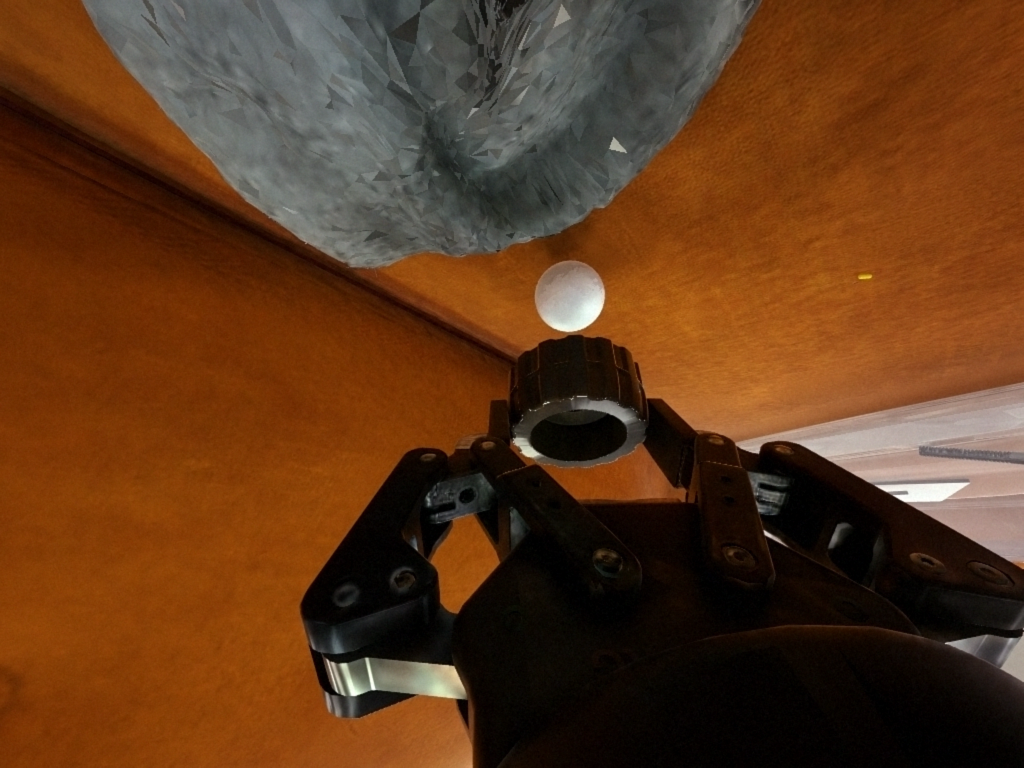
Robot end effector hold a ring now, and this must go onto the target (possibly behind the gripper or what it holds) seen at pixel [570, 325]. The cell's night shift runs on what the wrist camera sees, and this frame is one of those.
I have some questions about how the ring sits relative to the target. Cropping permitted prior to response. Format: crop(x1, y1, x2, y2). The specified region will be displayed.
crop(490, 270, 680, 460)
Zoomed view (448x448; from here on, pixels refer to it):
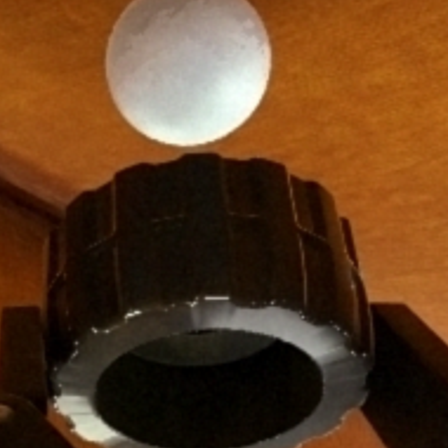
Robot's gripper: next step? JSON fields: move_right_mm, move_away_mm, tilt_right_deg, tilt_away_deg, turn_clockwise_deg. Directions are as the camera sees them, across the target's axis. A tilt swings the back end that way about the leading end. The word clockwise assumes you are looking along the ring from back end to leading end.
{"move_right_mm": 0.6, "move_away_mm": 2.7, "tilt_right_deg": -2, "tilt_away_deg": 14, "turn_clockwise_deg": 0}
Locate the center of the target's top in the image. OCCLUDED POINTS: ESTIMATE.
x=190, y=130
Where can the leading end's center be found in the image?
x=194, y=261
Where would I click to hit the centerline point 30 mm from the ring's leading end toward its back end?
x=206, y=388
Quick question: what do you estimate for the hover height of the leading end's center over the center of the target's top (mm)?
33.6 mm
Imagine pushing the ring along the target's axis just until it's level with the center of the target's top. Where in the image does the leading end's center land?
x=187, y=123
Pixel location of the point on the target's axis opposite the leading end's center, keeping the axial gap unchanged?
x=197, y=267
